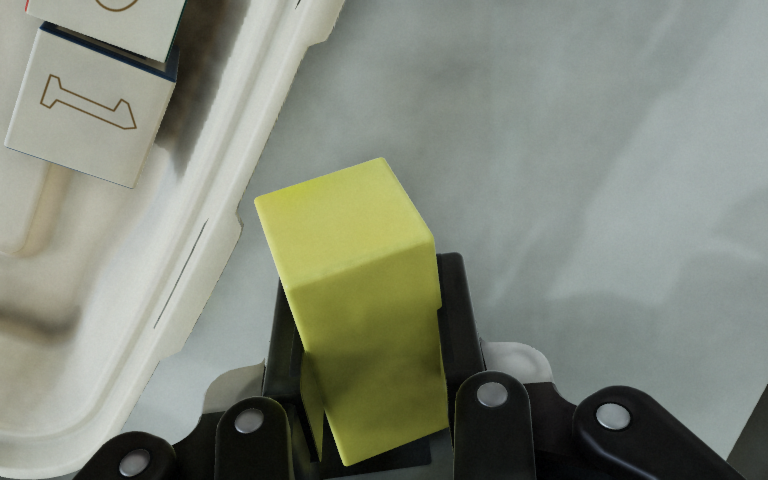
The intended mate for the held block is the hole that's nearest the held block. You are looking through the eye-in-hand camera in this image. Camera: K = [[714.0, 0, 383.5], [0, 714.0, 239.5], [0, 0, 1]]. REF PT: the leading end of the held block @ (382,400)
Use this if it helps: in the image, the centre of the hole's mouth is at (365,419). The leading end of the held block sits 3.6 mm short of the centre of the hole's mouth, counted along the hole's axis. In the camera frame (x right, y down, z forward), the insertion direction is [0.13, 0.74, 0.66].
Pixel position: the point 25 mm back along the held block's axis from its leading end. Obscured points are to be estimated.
(366,335)
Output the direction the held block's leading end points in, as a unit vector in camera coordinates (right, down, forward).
[0.13, 0.73, 0.67]
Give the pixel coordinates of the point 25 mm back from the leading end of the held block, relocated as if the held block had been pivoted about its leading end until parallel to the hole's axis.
(367,333)
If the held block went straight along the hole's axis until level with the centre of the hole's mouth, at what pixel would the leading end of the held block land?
(384,409)
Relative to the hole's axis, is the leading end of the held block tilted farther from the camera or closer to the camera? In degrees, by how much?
1° farther
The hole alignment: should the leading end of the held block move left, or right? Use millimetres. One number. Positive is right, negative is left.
-5
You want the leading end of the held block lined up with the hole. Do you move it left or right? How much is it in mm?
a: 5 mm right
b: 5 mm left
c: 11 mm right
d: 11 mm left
b
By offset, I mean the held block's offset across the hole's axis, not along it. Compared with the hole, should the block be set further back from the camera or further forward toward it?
Further forward
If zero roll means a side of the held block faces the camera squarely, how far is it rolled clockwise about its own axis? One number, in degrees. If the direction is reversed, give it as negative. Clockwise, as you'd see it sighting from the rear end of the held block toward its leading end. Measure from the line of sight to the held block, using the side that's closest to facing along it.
-8
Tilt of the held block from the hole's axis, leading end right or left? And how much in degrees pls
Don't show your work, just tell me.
0°
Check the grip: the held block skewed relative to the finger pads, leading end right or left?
Right
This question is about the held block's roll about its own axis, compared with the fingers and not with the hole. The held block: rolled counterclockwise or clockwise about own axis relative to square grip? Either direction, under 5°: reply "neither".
Counterclockwise
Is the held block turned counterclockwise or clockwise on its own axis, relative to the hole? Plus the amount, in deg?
15° counterclockwise
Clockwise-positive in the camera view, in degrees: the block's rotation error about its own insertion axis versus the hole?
-15°
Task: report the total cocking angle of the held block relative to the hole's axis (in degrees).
1
